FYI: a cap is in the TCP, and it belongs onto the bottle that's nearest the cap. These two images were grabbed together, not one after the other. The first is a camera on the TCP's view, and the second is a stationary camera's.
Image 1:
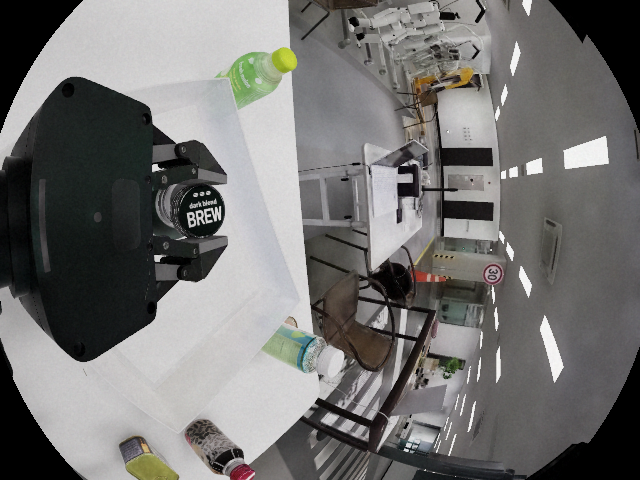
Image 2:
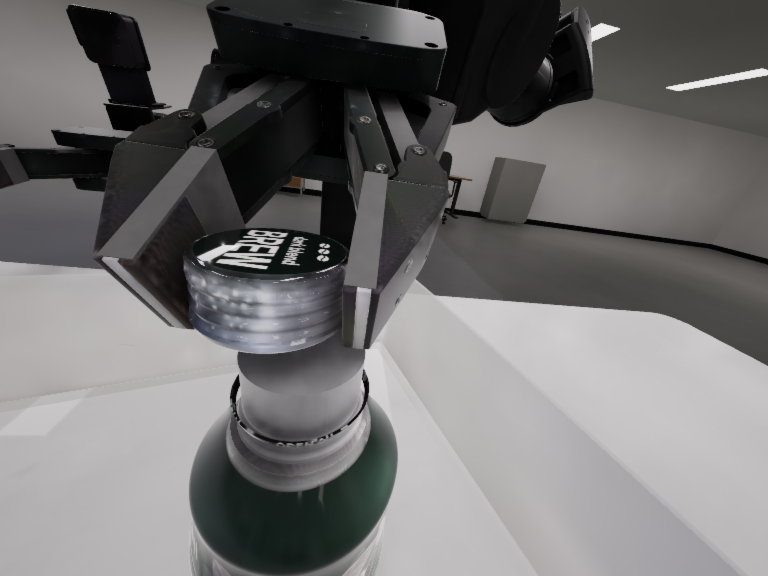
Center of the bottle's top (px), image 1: (190, 201)
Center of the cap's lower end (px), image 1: (193, 211)
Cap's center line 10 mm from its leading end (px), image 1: (198, 211)
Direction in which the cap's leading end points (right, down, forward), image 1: [-0.81, -0.08, 0.58]
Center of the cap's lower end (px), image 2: (277, 311)
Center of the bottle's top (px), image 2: (305, 347)
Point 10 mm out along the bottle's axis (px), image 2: (306, 317)
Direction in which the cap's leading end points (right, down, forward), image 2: [-0.14, 0.90, 0.42]
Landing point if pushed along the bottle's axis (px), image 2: (278, 340)
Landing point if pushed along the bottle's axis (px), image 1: (188, 211)

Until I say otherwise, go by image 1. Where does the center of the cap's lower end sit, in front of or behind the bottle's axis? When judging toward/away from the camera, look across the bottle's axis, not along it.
In front

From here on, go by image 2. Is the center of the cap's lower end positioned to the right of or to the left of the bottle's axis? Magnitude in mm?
Left, 7.2 mm
